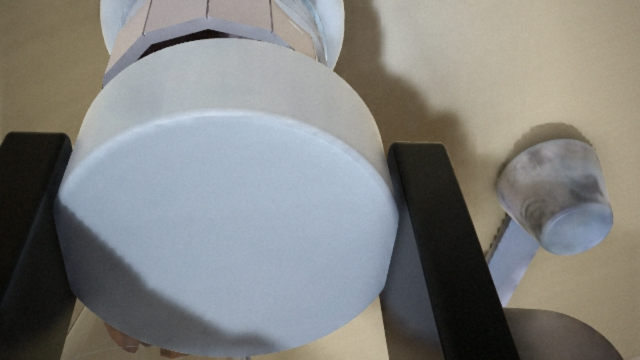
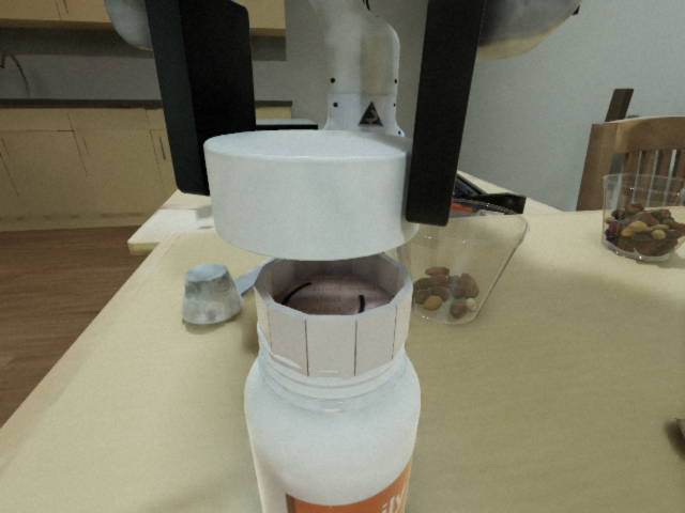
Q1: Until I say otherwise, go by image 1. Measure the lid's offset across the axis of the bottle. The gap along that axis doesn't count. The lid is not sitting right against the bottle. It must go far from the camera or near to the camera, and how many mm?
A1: Far from the camera, by 1.6 mm.
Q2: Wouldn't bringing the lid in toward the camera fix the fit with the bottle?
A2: No
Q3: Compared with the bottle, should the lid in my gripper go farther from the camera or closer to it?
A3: It should go farther from the camera.
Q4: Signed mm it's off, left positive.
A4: -3.0 mm
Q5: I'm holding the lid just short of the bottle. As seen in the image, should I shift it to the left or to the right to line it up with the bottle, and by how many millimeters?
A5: To the left, 3.0 mm
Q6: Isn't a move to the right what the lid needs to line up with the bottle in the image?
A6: No
